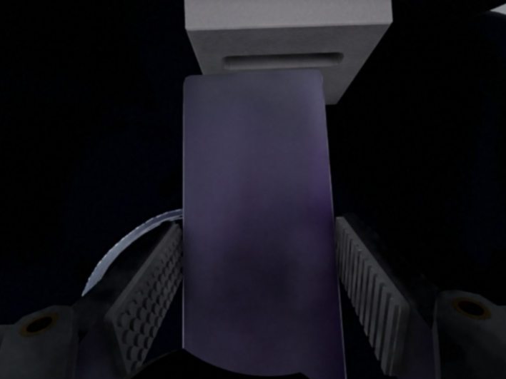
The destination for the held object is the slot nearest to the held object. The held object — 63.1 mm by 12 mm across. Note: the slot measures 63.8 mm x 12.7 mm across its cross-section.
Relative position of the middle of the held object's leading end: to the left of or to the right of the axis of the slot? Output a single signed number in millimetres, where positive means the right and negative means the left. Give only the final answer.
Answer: -15
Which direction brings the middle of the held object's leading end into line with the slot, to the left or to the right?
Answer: Right
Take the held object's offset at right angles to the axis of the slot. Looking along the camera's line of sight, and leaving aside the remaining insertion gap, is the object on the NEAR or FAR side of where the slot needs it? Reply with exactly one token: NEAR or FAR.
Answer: NEAR
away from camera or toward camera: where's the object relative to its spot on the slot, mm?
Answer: toward camera, 17 mm
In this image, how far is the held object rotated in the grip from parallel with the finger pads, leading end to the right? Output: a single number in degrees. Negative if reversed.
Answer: 0
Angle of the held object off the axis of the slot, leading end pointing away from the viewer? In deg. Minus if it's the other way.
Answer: +6
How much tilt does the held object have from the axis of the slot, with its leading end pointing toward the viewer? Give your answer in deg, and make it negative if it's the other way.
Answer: -6
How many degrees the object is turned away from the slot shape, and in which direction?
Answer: 2° counterclockwise
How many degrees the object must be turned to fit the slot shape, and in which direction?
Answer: 2° clockwise
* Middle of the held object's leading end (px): (252, 76)
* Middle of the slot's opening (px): (282, 61)
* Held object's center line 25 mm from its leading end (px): (254, 127)
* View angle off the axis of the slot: 60°
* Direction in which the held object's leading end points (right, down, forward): [-0.04, -0.99, 0.15]
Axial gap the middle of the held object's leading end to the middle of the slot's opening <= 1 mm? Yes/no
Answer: No
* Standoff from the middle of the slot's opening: 16 mm
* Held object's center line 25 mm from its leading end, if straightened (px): (255, 129)
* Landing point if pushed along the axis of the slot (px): (251, 42)
